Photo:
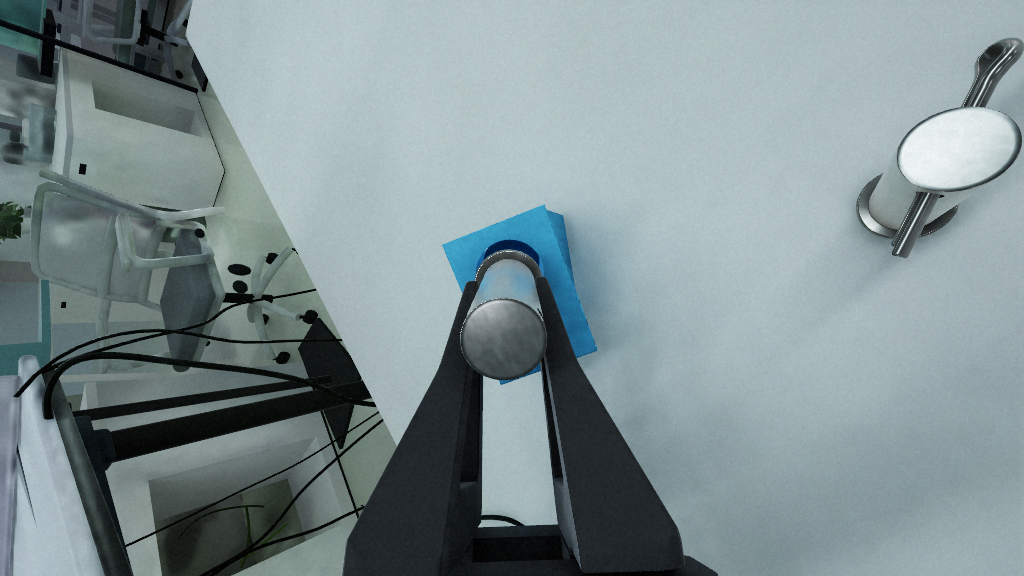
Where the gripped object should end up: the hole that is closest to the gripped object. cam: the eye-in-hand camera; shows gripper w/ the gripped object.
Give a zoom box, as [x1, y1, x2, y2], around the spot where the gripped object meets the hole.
[420, 180, 590, 350]
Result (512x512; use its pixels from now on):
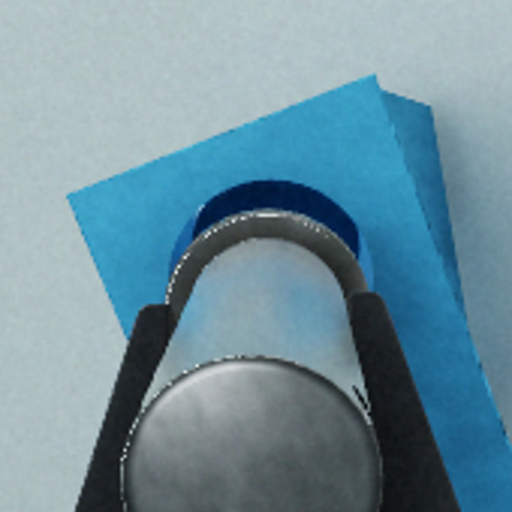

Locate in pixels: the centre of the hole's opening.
(270, 282)

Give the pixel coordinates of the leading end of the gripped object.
(268, 310)

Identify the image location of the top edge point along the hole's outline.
(270, 179)

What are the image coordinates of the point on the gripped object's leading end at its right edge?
(370, 310)

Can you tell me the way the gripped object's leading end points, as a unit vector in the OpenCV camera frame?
[0.01, -0.21, 0.98]

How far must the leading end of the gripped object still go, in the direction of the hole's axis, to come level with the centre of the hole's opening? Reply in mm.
Hard to tell when looking along the axis: about 0 to 15 mm. A look from the side would settle it.

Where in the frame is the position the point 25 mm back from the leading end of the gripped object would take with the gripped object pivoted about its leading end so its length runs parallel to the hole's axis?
(262, 351)

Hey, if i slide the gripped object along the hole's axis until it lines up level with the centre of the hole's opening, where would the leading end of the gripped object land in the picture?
(270, 296)

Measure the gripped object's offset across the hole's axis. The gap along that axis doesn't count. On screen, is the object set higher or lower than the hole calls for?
lower

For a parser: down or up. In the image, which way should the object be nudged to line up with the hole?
up

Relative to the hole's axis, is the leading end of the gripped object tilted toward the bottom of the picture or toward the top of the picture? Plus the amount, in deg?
1° up
